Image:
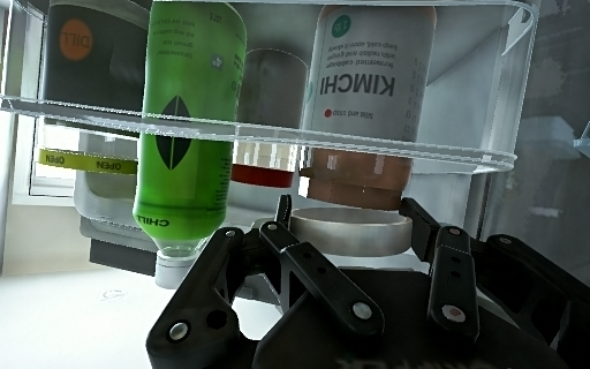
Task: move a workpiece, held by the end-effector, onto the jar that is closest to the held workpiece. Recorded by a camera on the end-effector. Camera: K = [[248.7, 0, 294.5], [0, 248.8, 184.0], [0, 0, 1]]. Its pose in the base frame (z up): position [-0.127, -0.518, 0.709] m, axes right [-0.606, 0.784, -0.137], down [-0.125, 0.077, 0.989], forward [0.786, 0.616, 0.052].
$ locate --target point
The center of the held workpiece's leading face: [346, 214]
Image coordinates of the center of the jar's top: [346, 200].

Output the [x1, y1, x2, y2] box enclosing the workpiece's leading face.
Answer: [287, 207, 412, 225]
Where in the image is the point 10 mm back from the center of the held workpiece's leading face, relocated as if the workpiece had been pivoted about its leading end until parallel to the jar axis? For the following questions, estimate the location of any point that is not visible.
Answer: [344, 229]
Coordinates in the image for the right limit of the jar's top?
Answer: [398, 208]
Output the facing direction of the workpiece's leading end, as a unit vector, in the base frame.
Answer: [0.09, -0.07, -0.99]
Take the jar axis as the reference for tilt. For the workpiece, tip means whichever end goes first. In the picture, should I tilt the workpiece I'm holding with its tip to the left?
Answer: No
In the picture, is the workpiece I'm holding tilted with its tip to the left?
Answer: Yes
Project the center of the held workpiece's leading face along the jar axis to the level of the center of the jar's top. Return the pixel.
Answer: [348, 203]
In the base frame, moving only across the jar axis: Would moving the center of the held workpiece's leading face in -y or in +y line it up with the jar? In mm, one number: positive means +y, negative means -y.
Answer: 12.6
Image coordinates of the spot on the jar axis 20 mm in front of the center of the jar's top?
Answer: [342, 229]
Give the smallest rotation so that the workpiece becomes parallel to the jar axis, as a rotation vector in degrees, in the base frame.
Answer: [4, 5, 0]
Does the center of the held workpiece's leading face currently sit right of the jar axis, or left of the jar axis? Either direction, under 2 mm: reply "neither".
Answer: neither
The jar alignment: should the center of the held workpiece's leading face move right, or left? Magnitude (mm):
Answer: 1.0 mm left
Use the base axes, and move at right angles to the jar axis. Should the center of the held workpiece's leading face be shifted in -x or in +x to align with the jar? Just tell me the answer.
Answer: +x
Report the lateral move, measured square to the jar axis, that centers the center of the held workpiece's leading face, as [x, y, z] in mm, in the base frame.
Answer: [11.7, 12.6, 0.0]
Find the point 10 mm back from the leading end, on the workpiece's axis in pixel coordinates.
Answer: [345, 230]
